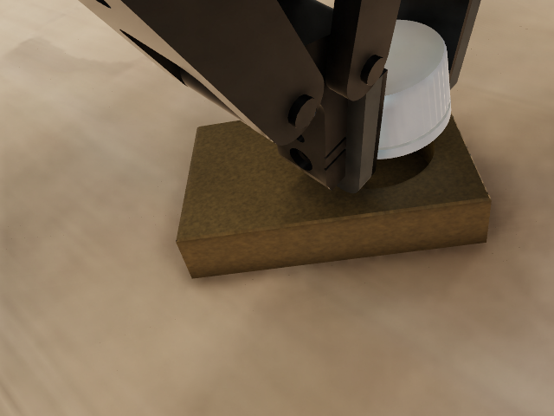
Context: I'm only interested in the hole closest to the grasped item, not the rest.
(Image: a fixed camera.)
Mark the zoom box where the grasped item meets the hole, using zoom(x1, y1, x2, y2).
zoom(274, 10, 554, 290)
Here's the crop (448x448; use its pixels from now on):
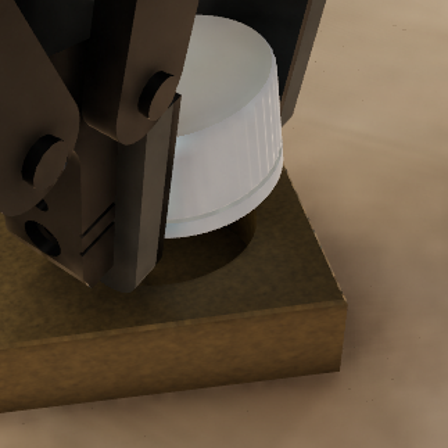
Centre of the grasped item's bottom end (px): (180, 168)
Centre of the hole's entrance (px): (156, 221)
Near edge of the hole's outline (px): (159, 285)
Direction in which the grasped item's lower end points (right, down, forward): [0.27, 0.64, 0.72]
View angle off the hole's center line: 53.1 degrees
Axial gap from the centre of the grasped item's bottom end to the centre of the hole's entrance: 12 mm
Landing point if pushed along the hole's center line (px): (183, 230)

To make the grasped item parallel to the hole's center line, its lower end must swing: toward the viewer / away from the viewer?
Toward

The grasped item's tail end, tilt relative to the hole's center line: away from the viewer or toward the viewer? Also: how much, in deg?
Toward, 6.6 degrees

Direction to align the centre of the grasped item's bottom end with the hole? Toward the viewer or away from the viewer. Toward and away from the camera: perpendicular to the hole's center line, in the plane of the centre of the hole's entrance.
Away

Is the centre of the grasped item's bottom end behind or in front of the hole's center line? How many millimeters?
In front, 3 mm
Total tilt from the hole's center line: 8.3 degrees
